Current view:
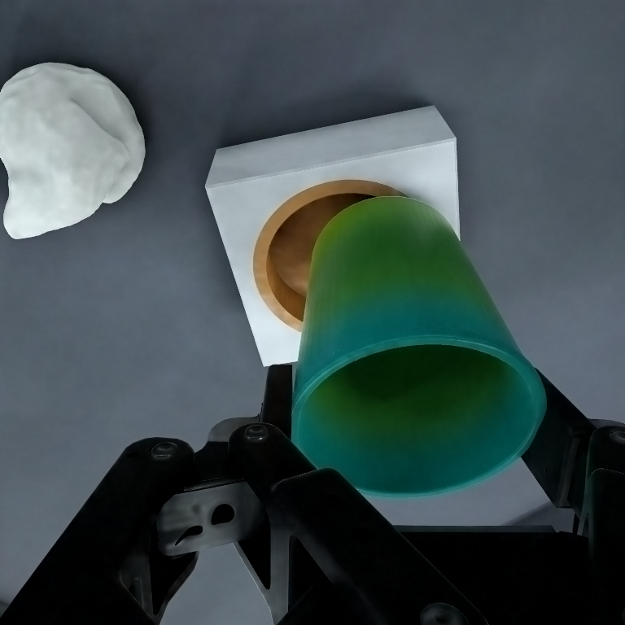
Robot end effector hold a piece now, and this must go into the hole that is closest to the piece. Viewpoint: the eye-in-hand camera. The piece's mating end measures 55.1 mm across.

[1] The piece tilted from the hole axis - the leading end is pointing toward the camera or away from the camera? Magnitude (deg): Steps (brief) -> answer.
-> If it were straight, the piece would be seen about 32° from end-on
It's seen about 36° from end-on
Its tail end leans 36 - 32 = 4° away from the camera, so its leading end points toward the camera
=> Toward, 4°
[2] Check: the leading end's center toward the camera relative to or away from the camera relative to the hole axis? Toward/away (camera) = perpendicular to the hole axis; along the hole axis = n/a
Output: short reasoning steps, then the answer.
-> Leading end at (383, 257), hole at (346, 268)
Gap along the axis ≈ 2.7 mm
Pushed straight in, it lands at (382, 253)
Its miss has a component of 7.2 px toward the camera
Scale that way ≈ 2.32 px/mm
Offset = 7.2 / 2.32 = 3.1 mm
=> Toward
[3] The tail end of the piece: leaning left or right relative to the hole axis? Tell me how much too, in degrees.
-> Left, 2°
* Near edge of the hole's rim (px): (331, 195)
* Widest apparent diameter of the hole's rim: 161 px
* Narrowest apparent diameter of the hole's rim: 137 px
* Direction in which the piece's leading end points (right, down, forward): [-0.01, -0.66, 0.75]
